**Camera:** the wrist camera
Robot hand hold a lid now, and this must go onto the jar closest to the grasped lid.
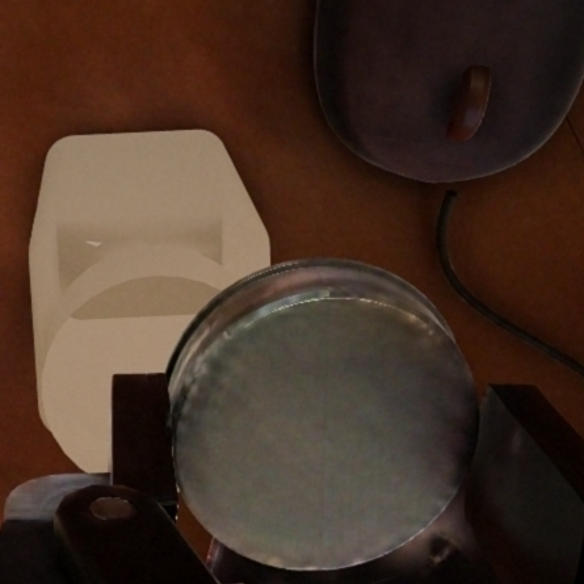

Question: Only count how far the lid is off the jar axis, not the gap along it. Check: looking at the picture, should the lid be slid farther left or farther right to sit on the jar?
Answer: Farther left
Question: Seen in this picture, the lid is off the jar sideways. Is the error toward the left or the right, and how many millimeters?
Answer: Toward the right, 21.4 mm
